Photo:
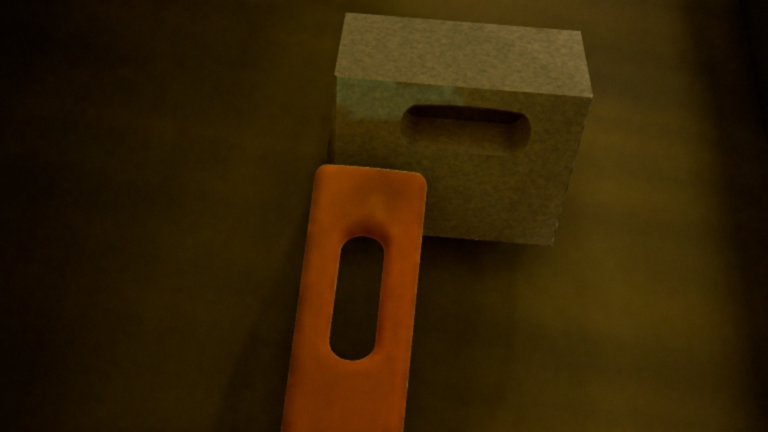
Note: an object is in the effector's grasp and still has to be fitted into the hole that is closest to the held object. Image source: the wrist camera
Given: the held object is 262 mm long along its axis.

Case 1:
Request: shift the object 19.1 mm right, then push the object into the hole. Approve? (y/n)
No. Tilt the object's back end 16.5° to the near side, pivoting on its leading end. Then make that move, and push it straight in.
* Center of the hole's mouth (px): (465, 130)
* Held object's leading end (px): (371, 171)
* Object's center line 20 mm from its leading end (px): (361, 258)
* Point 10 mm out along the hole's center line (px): (465, 159)
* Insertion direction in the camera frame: [0.06, -0.69, 0.72]
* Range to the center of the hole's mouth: 18.7 cm
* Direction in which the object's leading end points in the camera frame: [0.09, -0.86, 0.50]
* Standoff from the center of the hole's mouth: 16.8 mm
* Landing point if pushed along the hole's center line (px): (377, 120)
